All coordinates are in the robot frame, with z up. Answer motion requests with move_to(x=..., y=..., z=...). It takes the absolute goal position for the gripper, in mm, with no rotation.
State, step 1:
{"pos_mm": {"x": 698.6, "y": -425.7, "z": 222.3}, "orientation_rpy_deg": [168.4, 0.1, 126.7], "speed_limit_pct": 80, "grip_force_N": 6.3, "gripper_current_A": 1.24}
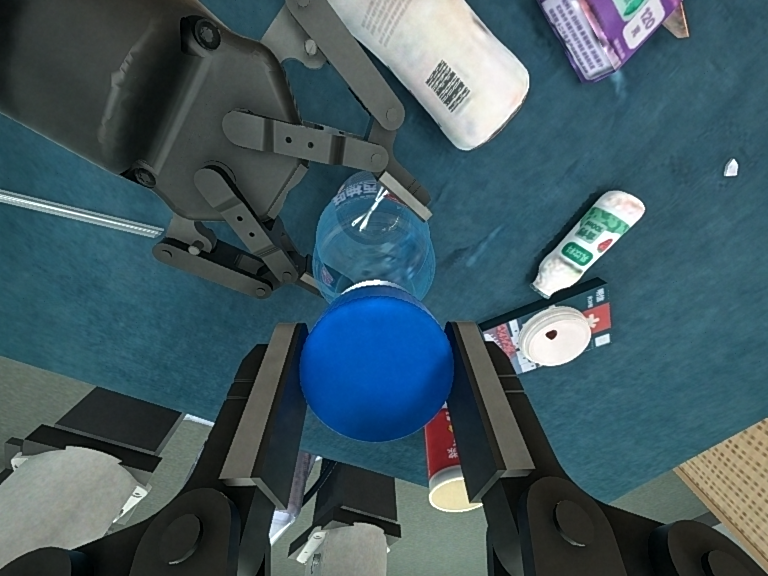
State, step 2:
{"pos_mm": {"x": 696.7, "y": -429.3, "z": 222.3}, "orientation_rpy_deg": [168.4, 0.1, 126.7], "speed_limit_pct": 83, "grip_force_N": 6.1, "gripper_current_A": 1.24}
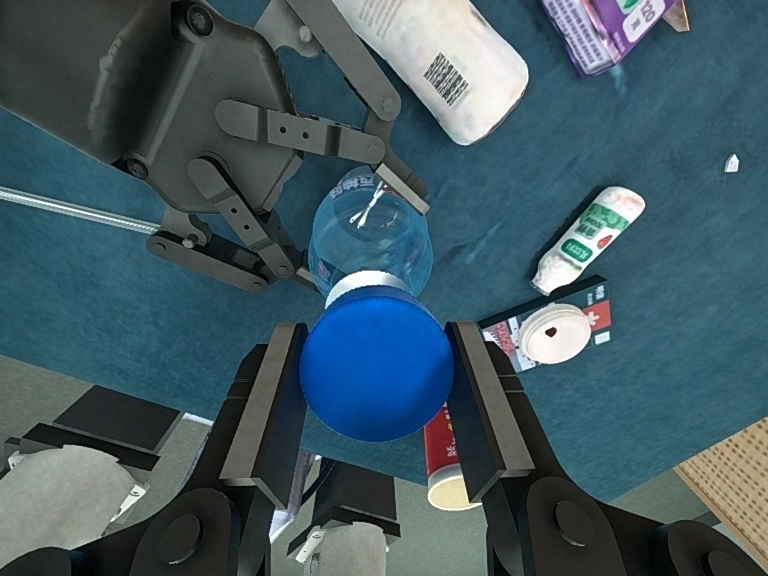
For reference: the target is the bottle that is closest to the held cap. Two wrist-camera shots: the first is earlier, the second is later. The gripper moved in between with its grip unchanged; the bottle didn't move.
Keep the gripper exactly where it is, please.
move_to(x=696.7, y=-429.3, z=222.3)
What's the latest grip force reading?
6.1 N
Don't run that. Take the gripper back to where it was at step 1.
move_to(x=698.6, y=-425.7, z=222.3)
